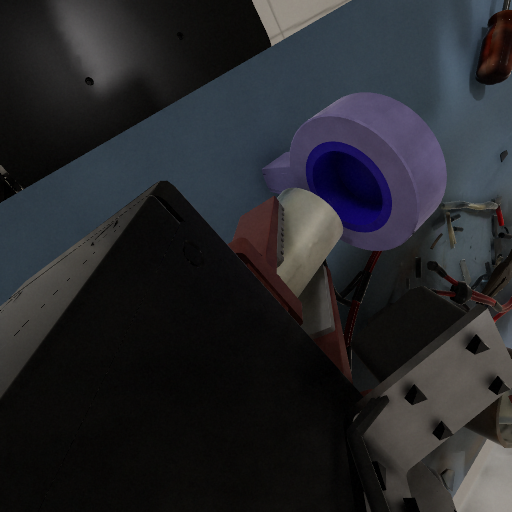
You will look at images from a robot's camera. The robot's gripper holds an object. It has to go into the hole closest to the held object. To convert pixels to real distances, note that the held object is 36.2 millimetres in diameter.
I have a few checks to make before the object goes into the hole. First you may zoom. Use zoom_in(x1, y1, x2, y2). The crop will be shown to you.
zoom_in(270, 100, 440, 270)
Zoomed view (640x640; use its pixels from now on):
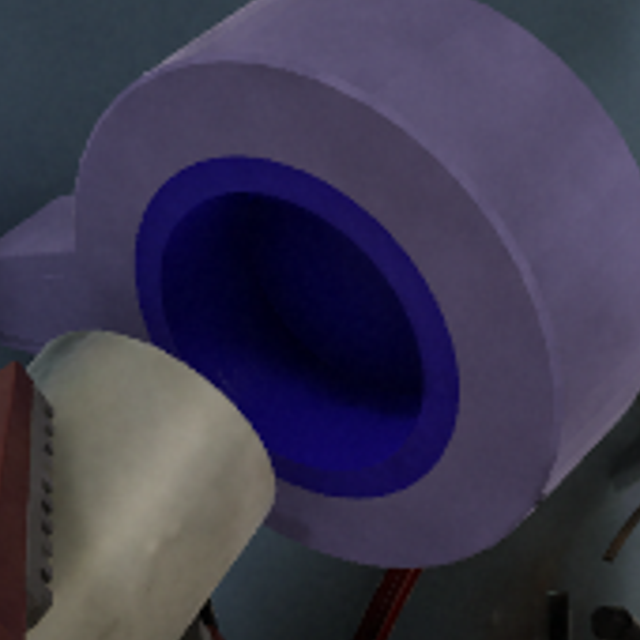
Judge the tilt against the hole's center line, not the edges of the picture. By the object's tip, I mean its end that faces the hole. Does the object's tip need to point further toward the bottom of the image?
Yes
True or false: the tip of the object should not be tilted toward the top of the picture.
True
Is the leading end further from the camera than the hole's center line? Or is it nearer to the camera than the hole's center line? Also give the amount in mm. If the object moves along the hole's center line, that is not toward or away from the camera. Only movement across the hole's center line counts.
20 mm further
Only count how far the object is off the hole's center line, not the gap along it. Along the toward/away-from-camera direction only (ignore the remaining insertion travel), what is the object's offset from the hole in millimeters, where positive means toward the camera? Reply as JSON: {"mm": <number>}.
{"mm": -20}
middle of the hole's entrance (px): (282, 338)
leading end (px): (153, 432)
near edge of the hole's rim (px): (374, 262)
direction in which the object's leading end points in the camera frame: [0.59, -0.74, 0.32]
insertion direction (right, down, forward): [0.72, -0.60, 0.37]
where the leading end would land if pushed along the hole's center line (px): (198, 394)
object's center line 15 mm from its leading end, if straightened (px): (75, 497)
